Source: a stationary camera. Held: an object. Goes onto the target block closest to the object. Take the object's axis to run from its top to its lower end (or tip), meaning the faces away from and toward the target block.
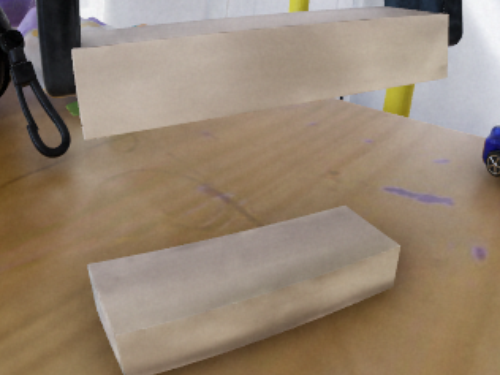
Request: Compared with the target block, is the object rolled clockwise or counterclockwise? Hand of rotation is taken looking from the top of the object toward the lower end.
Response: clockwise

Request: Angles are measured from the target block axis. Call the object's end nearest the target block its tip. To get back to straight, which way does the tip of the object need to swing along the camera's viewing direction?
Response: Away from the camera

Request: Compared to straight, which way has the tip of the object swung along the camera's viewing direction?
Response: Toward the camera

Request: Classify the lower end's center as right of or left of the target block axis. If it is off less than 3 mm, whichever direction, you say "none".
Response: none

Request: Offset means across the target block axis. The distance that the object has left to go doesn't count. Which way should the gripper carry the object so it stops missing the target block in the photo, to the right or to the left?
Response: It should carry it to the left.

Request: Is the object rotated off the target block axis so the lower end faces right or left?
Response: right

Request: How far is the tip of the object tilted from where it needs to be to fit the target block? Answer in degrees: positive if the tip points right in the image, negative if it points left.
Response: +8°

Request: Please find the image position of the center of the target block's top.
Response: [251, 259]

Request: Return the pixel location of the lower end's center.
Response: [268, 91]

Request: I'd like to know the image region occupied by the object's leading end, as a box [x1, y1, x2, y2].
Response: [82, 61, 448, 140]

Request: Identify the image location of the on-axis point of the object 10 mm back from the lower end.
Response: [265, 43]

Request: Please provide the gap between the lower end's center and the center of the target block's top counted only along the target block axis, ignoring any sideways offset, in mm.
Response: 42 mm

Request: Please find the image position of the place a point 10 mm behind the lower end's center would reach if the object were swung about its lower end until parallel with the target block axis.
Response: [272, 43]

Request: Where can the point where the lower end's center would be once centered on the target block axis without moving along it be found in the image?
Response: [259, 90]

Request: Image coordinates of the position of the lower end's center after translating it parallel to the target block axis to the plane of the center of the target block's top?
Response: [259, 261]
